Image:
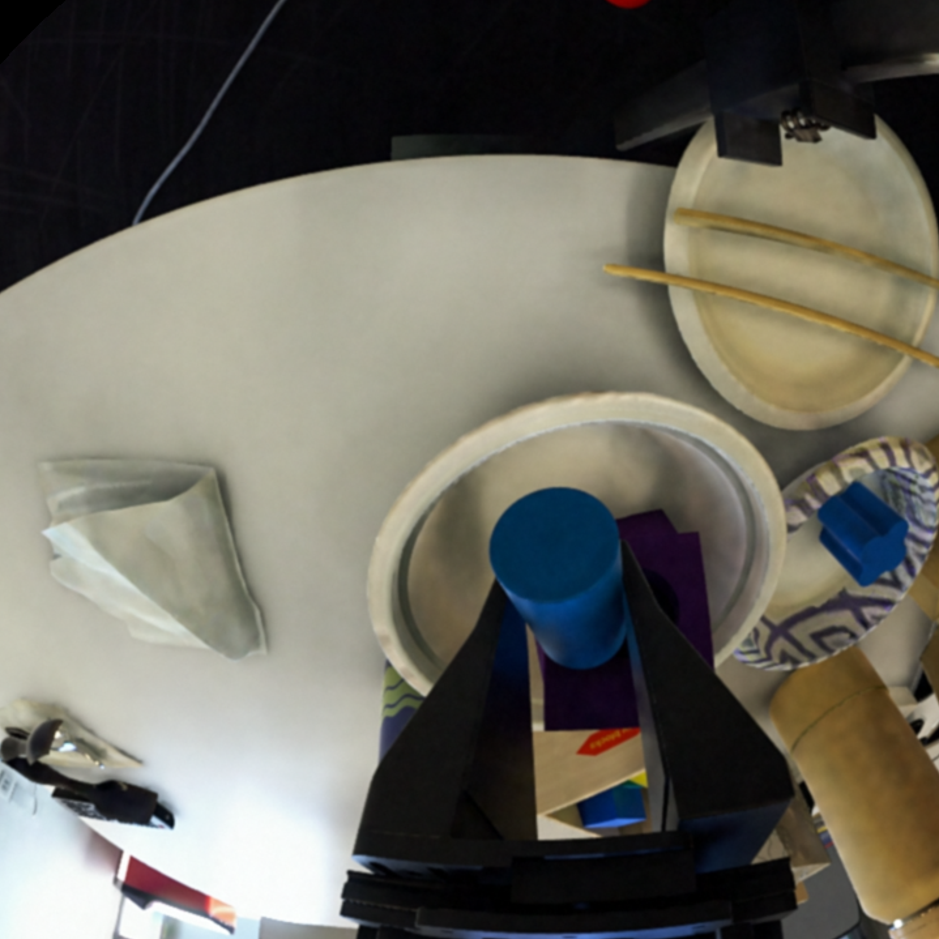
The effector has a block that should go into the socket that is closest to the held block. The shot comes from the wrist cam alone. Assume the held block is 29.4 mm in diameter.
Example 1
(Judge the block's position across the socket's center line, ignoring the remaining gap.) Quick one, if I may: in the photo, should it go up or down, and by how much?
Up, 4.7 mm
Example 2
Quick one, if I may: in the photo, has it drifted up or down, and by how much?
Down, 4.7 mm
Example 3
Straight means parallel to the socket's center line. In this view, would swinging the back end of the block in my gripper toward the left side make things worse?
Yes
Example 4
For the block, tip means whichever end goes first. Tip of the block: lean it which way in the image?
Left
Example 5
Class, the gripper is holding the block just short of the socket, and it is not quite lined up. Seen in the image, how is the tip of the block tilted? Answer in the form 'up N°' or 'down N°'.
down 7°
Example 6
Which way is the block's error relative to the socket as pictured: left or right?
Left
